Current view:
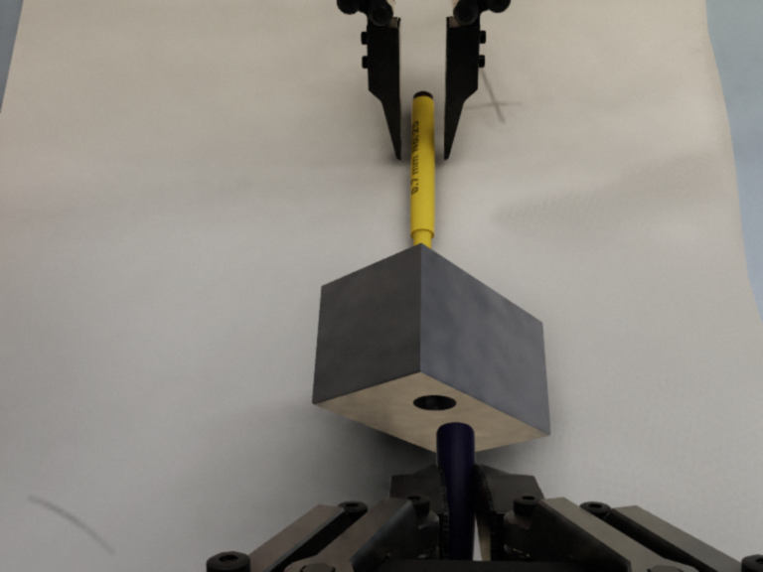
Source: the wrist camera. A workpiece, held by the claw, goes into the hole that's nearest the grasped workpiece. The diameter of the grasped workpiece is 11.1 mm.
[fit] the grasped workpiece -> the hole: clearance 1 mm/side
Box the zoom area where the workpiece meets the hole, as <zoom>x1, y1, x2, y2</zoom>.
<zoom>340, 312, 600, 572</zoom>
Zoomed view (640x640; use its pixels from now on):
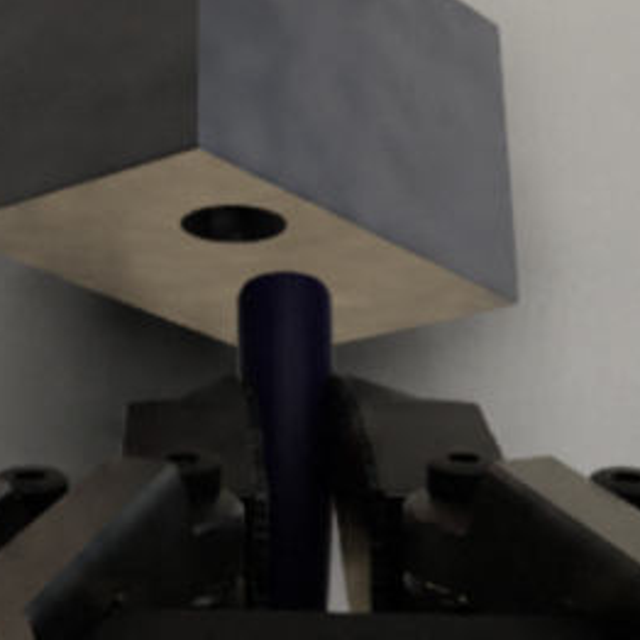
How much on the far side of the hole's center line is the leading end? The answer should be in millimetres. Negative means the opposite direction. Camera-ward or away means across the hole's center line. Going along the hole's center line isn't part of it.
-3.7
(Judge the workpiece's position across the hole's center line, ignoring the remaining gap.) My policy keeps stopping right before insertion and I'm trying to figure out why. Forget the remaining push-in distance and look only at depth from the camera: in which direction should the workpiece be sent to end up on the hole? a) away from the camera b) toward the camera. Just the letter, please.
a
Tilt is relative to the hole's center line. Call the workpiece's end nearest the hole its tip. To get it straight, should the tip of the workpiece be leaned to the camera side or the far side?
Lean it 8° to the camera side.
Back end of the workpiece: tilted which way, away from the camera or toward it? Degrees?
Toward the camera, 8°
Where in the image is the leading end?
(284,291)
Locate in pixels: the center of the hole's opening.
(233,224)
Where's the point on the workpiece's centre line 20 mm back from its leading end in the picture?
(287,453)
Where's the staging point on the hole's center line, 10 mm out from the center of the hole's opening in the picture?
(233,302)
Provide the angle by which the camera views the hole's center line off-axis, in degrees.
69
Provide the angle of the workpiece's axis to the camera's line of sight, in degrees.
64
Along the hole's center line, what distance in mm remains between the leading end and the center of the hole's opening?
9.7 mm
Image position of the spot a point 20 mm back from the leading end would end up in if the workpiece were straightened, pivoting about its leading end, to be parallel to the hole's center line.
(286,460)
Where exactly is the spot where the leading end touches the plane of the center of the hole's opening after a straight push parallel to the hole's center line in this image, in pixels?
(283,213)
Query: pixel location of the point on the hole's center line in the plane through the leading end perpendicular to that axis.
(233,300)
